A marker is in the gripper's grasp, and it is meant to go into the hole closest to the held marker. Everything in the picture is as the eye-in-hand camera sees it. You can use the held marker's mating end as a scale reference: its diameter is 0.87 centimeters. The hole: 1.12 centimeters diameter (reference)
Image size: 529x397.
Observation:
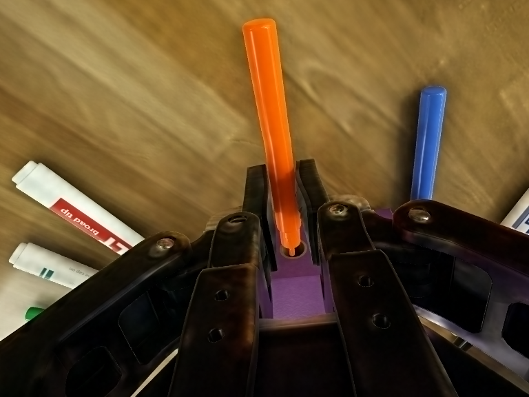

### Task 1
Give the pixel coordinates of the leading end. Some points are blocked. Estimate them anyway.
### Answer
[292, 255]

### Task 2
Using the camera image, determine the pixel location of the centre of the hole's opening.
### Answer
[293, 248]

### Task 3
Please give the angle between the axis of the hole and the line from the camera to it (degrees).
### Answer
42.7 degrees

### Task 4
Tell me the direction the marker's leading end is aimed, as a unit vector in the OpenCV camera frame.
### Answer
[0.15, 0.76, 0.63]

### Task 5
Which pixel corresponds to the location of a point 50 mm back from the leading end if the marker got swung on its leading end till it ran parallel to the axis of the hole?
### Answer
[278, 164]

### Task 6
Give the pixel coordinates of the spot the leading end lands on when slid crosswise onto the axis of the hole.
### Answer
[292, 241]

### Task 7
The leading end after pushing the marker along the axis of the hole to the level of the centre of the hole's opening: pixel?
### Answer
[293, 262]

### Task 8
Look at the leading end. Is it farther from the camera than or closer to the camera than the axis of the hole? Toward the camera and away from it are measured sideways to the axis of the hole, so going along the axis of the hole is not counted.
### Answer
closer
